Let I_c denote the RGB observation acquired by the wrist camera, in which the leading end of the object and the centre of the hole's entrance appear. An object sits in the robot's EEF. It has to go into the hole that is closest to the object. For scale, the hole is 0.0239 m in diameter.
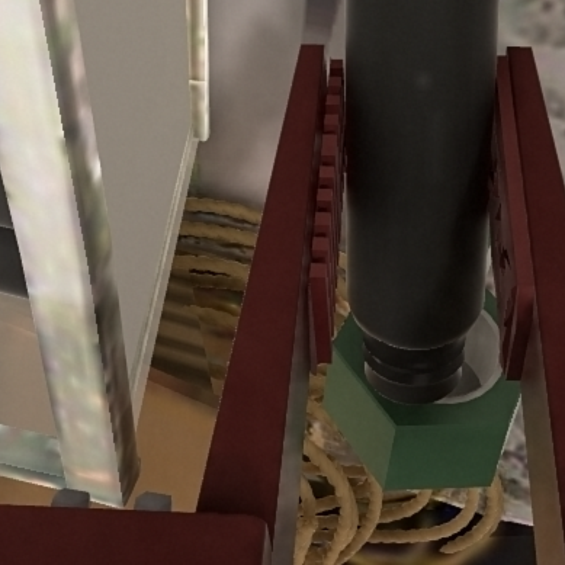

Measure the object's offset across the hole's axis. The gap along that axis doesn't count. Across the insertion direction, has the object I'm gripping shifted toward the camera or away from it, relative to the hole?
It has shifted toward the camera.
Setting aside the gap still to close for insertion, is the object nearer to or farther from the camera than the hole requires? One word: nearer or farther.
nearer
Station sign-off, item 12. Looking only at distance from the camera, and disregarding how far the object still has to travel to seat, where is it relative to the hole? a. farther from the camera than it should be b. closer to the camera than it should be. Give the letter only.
b
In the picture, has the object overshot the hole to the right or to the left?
It has overshot to the left.
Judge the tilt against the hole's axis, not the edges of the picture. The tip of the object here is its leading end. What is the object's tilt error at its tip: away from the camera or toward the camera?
The tip is off by 12.0° toward the camera.
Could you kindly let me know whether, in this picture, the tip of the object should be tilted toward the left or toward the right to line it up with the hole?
The tip should be tilted toward the left.
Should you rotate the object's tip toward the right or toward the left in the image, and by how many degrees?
Toward the left, 8.7°
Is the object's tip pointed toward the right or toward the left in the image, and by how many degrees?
Toward the right, 8.7°
